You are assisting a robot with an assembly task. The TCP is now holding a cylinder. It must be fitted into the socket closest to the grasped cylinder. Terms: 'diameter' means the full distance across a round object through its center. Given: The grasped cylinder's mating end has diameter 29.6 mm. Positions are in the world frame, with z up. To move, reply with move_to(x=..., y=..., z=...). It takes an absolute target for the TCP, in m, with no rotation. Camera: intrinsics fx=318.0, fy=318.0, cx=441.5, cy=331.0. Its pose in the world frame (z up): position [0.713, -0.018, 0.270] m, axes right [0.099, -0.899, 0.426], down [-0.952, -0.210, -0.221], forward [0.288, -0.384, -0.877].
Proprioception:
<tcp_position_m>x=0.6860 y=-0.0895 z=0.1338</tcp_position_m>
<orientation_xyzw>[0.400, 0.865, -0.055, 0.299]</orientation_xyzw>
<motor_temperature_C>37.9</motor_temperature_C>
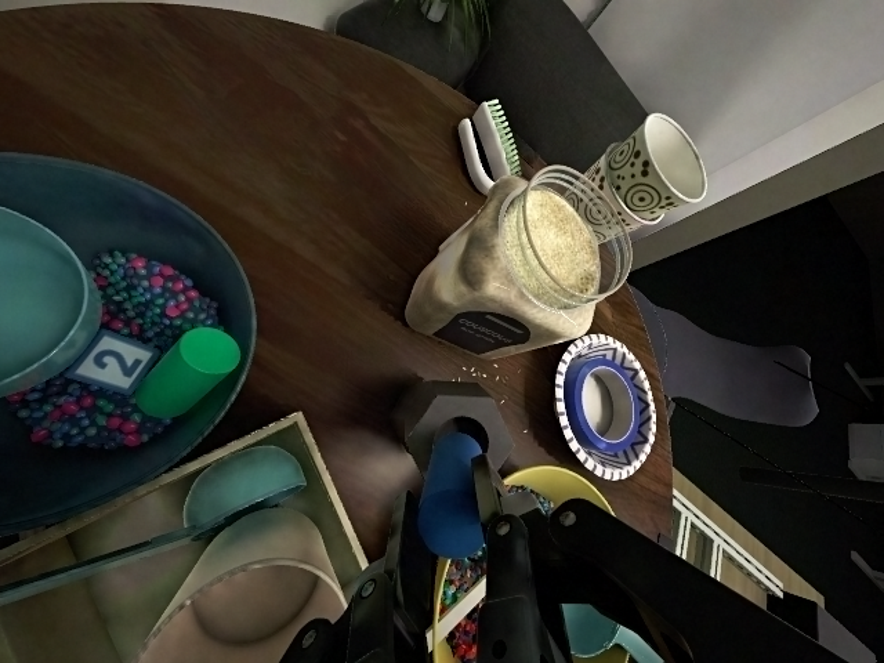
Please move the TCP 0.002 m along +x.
move_to(x=0.6880, y=-0.0895, z=0.1338)

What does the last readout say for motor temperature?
37.9 C
